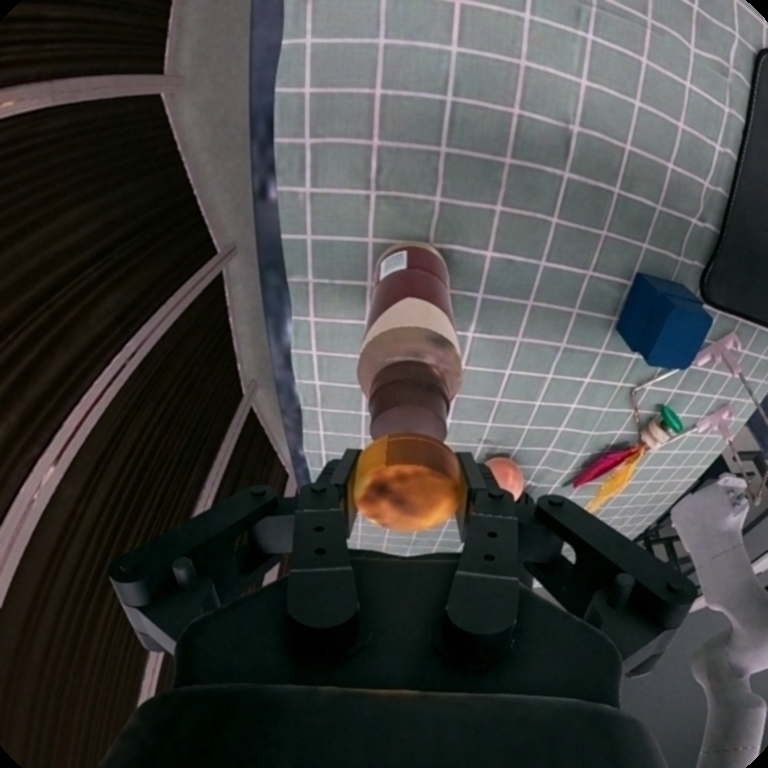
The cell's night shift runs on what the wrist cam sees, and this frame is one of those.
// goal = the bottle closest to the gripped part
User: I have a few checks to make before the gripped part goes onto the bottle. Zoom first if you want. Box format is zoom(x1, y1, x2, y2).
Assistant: zoom(320, 350, 530, 560)
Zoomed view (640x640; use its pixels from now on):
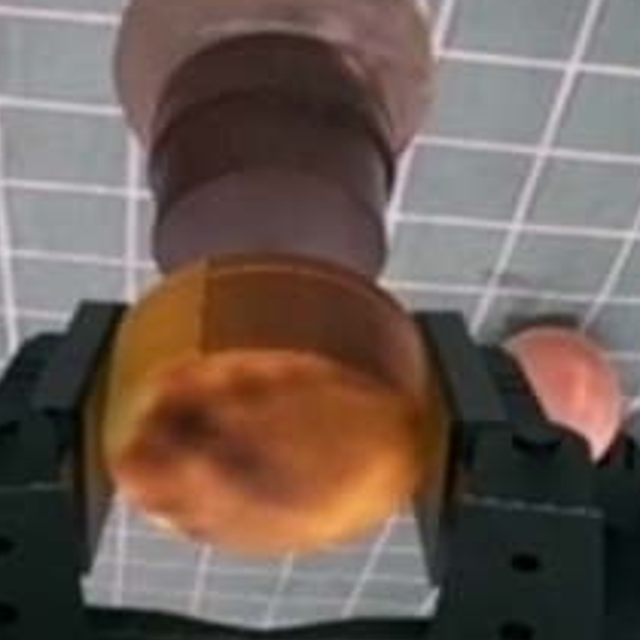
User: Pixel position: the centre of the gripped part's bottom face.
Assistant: [268, 368]
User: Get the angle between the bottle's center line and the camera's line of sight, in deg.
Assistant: 49 degrees
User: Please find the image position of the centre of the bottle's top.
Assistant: [269, 255]
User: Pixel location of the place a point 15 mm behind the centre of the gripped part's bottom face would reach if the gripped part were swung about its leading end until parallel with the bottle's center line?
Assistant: [266, 468]
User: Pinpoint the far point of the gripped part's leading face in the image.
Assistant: [266, 466]
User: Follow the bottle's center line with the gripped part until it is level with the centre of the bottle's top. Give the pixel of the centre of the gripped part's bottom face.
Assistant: [270, 238]
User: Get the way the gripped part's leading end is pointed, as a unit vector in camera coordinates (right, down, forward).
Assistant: [0.07, -0.52, 0.85]
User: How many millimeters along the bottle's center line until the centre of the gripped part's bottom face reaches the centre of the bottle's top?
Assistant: 22 mm
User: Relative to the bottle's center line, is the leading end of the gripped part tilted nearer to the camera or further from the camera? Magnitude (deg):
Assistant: further, 10 degrees
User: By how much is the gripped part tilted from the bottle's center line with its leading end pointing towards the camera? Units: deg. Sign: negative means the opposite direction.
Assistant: -10
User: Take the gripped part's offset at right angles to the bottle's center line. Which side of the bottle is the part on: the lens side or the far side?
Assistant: the lens side
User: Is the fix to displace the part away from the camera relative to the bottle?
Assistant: Yes
